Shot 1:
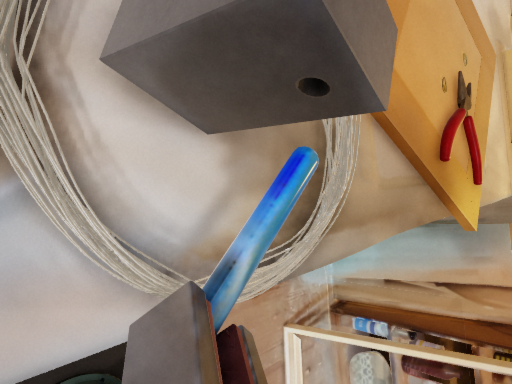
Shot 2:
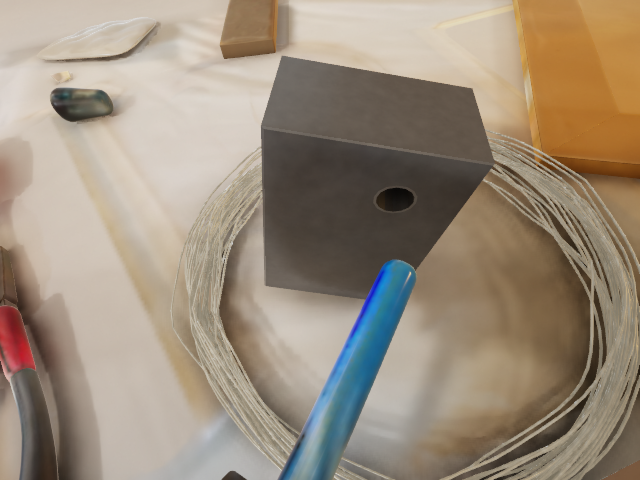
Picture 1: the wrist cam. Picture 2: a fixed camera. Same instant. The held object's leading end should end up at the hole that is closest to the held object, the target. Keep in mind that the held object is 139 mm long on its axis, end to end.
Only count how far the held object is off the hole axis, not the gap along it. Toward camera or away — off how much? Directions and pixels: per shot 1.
1.6 mm toward the camera.
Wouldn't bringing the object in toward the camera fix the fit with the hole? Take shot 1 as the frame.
No
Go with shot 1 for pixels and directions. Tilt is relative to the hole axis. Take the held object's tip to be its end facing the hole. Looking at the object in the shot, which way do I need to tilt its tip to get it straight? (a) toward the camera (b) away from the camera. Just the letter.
a
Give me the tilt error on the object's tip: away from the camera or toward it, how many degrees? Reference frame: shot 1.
Away from the camera, 16.3°
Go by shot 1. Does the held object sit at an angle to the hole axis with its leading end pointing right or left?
right
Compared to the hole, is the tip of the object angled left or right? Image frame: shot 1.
Right.
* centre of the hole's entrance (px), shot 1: (313, 87)
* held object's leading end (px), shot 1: (309, 153)
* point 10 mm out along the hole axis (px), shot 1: (308, 113)
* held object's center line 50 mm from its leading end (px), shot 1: (223, 286)
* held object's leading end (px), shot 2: (402, 266)
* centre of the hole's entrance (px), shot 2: (394, 200)
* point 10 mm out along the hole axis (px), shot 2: (396, 226)
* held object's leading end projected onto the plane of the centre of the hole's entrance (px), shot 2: (398, 193)
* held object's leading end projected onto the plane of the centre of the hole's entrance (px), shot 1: (321, 85)
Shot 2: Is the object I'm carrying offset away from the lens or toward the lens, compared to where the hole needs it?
It's offset toward the lens.
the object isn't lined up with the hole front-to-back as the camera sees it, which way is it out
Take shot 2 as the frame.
forward, toward the camera
